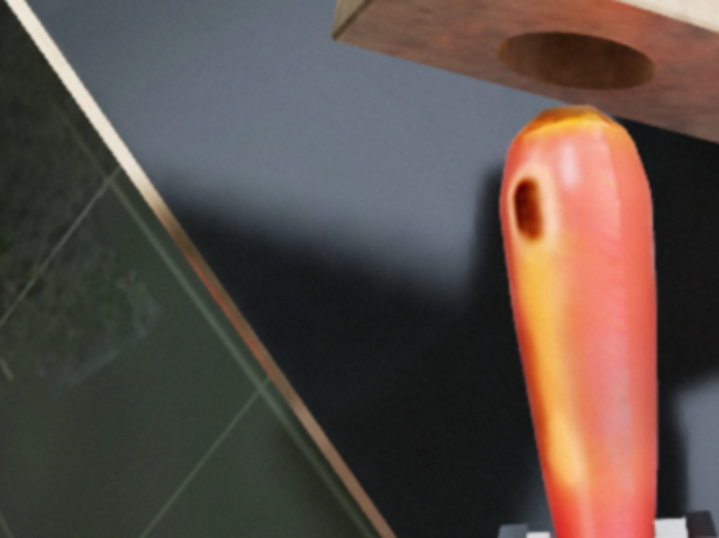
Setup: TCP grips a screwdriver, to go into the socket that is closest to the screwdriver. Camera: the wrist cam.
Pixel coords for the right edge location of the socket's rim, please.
(656, 73)

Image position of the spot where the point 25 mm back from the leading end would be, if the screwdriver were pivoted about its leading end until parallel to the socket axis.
(544, 289)

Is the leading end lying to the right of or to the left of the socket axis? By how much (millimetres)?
left, 0.5 mm

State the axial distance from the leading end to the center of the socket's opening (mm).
6.7 mm

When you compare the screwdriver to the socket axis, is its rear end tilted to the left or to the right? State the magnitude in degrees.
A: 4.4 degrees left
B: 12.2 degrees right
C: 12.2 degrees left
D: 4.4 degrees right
B

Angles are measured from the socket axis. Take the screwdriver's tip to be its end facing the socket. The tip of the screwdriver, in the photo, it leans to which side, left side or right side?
left

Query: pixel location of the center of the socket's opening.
(576, 62)

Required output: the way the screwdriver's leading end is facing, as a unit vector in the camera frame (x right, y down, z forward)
[-0.09, -1.00, 0.03]

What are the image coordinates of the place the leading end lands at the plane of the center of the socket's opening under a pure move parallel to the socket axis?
(572, 64)

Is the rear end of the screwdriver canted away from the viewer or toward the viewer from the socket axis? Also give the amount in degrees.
away, 6.8 degrees

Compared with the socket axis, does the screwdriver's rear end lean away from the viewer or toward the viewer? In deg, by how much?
away, 6.8 degrees

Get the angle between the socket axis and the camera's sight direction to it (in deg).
70.6 degrees

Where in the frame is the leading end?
(566, 110)

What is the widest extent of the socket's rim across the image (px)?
162 px

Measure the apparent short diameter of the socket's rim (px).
55 px
